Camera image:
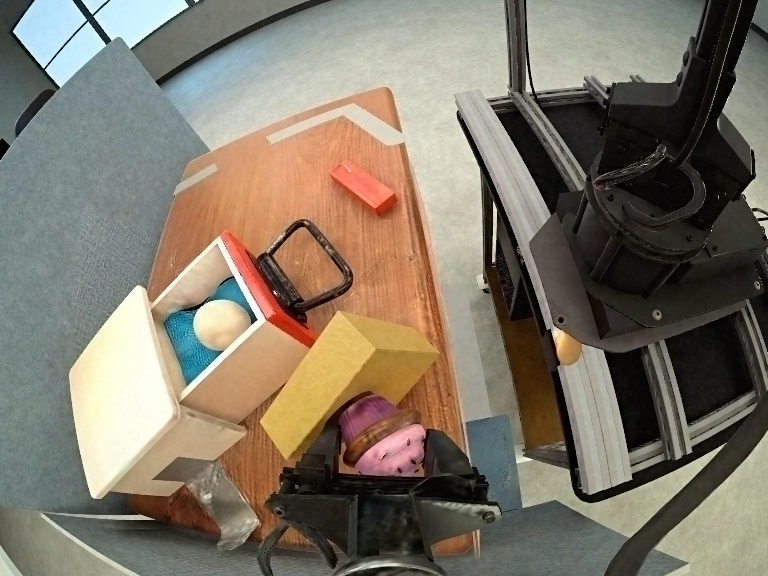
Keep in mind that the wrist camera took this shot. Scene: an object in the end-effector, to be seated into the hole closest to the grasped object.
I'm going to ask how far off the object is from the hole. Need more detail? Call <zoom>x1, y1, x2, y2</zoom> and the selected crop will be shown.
<zoom>300, 330, 440, 470</zoom>
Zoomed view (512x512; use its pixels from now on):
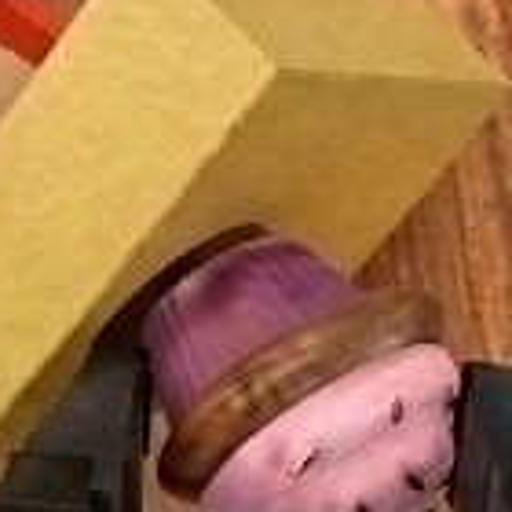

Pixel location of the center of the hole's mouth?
[179, 307]

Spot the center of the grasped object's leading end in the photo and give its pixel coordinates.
[219, 290]

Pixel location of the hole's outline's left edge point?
[87, 383]

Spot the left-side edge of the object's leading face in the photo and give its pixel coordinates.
[141, 340]

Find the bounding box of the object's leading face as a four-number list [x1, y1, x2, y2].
[137, 230, 299, 345]

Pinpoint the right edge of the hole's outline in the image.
[270, 229]

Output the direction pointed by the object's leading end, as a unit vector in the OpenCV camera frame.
[-0.55, -0.62, 0.57]

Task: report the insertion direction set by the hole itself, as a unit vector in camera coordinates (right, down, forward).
[-0.66, -0.58, 0.48]

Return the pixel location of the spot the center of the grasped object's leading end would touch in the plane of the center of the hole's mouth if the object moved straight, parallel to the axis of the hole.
[211, 280]

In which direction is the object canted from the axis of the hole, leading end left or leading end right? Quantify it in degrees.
8° right

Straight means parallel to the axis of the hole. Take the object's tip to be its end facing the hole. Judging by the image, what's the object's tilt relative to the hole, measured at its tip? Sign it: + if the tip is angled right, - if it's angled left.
8°

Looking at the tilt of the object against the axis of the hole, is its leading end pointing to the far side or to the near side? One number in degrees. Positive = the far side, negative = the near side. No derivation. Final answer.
3

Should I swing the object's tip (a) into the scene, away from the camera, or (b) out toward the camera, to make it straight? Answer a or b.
b

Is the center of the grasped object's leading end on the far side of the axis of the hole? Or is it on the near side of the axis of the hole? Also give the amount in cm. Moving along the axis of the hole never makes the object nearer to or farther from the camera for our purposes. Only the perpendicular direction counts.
0.01 cm to the near side
